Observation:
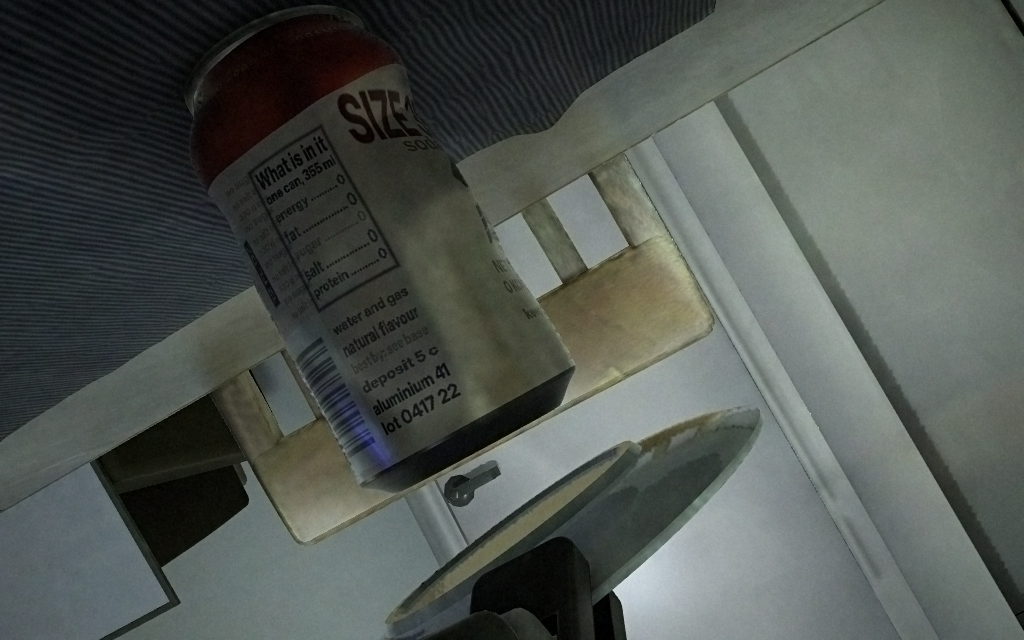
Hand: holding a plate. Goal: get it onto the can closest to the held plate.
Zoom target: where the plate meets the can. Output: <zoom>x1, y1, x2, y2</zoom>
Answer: <zoom>230, 240, 630, 640</zoom>
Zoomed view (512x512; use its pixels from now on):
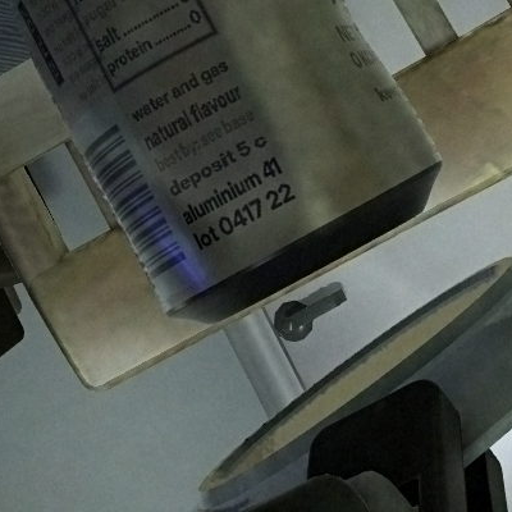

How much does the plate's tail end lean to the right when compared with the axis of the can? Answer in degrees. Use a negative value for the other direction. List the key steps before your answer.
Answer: Leading end at (358, 368)
10 mm back along its center line: (387, 409)
If it were straight, that would be at (381, 412)
The difference has a component of 6.4 px to the right
At about 4.98 px/mm, that's 6.4 / 4.98 = 1.3 mm
Its tail end leans asin(1.3 / 10) = 7° that way, so its leading end points to the left
Answer: 7

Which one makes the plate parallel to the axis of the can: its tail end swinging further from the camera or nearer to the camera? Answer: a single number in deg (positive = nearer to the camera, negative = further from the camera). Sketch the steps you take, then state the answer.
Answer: Leading end at (358, 368)
10 mm back along its center line: (387, 409)
If it were straight, that would be at (381, 412)
The difference has a component of 0.2 px nearer to the camera
At about 0.79 px/mm, that's 0.2 / 0.79 = 0.3 mm
Its tail end leans asin(0.3 / 10) = 2° that way, so its leading end points further from the camera
Answer: -2
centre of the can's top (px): (313, 270)
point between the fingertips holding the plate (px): (404, 448)
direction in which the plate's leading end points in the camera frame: [-0.58, -0.81, 0.11]
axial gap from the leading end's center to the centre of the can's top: 21.7 mm
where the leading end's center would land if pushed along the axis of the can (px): (308, 273)
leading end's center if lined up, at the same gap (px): (361, 362)
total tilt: 8°
